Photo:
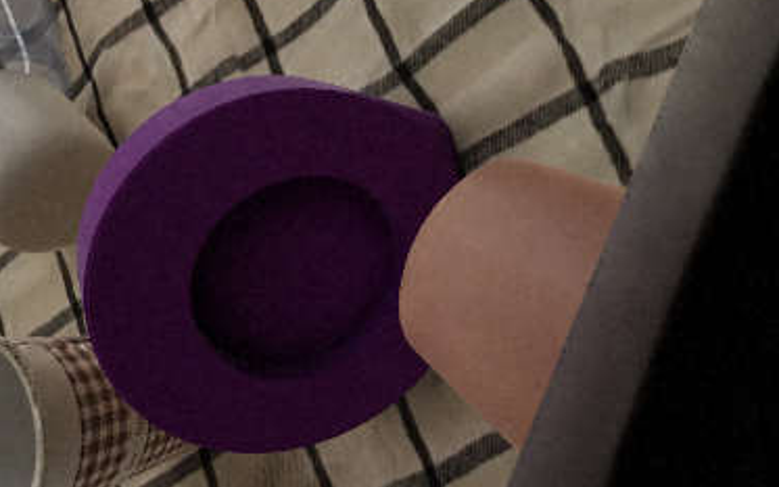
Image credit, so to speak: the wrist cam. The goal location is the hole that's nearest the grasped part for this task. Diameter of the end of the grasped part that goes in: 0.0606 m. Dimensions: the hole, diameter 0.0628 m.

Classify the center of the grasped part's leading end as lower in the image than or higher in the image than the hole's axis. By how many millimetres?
12.9 mm higher

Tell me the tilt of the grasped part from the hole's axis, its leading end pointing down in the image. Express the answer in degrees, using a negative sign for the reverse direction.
-9

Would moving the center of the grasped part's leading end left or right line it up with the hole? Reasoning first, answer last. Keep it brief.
Leading end at [483, 259], hole at [308, 281]
Gap along the axis ≈ 41.0 mm
Pushed straight in, it lands at [416, 217]
Its miss has a component of 114.5 px right
Scale that way ≈ 3.26 px/mm
Offset = 114.5 / 3.26 = 35.1 mm
=> Left

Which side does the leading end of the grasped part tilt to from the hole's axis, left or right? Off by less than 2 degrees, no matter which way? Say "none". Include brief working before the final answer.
Leading end at [483, 259]
30 mm back along its center line: [569, 309]
If it were straight, that would be at [547, 301]
The difference has a component of 26.2 px right
At about 3.6 px/mm, that's 26.2 / 3.6 = 7.3 mm
Its rear end leans asin(7.3 / 30) = 14° that way, so its leading end points left
=> Left
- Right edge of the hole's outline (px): [408, 258]
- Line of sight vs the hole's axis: 27 degrees
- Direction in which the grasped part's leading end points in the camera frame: [-0.73, -0.37, 0.57]
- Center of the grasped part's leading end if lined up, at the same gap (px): [359, 338]
